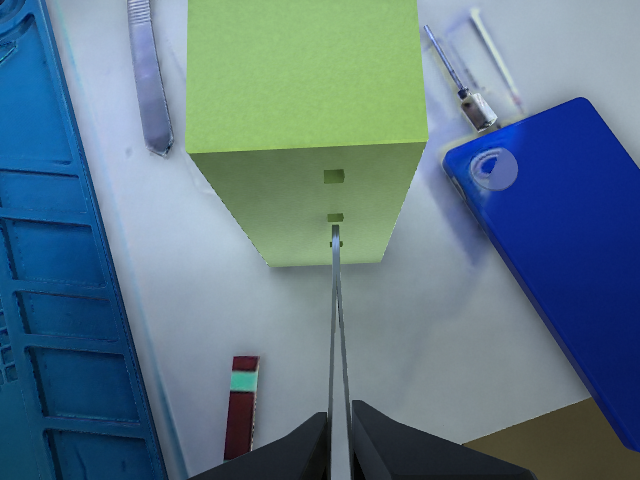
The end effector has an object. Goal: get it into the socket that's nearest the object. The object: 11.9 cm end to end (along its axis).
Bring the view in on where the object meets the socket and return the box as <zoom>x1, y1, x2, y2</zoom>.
<zoom>250, 190, 410, 350</zoom>
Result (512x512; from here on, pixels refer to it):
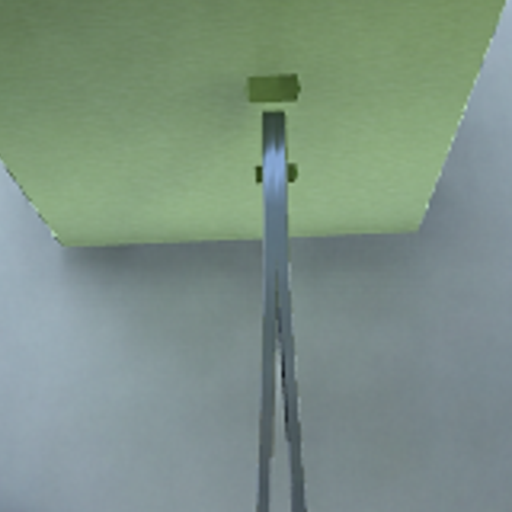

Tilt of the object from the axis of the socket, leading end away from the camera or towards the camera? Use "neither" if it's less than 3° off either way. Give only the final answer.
away

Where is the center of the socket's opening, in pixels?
x=272, y=89

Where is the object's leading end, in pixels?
x=273, y=116

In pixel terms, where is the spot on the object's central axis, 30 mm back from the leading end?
x=280, y=431

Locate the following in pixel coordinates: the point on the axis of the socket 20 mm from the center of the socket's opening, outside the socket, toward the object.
x=281, y=296

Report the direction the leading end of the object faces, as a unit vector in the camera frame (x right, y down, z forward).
[-0.01, -0.94, 0.35]

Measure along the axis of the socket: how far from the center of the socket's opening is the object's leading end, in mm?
3.1 mm
